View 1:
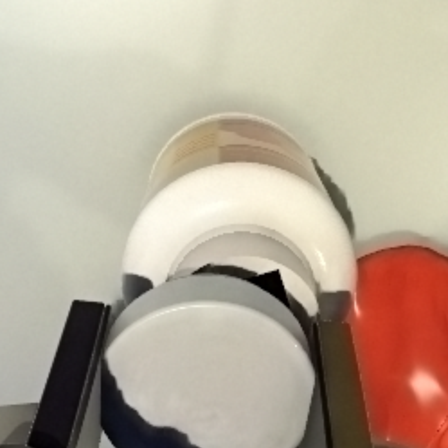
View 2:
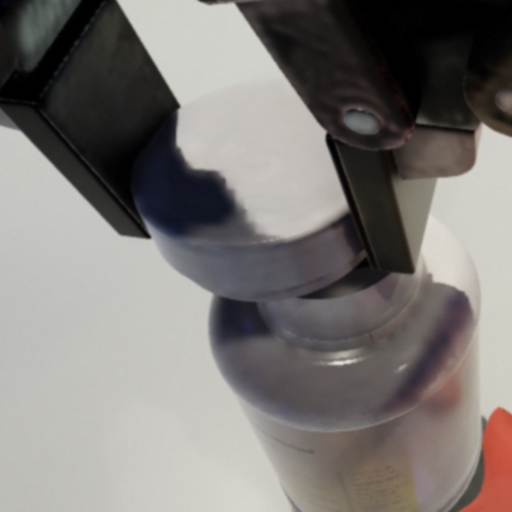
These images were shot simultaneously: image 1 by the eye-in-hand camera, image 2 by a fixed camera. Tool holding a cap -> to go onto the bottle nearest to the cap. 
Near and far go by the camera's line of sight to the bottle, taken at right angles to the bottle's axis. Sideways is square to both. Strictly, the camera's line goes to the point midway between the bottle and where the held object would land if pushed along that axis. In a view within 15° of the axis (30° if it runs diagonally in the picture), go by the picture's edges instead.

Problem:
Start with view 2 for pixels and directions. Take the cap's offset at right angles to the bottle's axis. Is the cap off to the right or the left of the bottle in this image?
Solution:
The left

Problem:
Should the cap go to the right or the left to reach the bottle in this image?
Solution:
The right

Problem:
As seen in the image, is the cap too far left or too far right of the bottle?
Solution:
Too far left
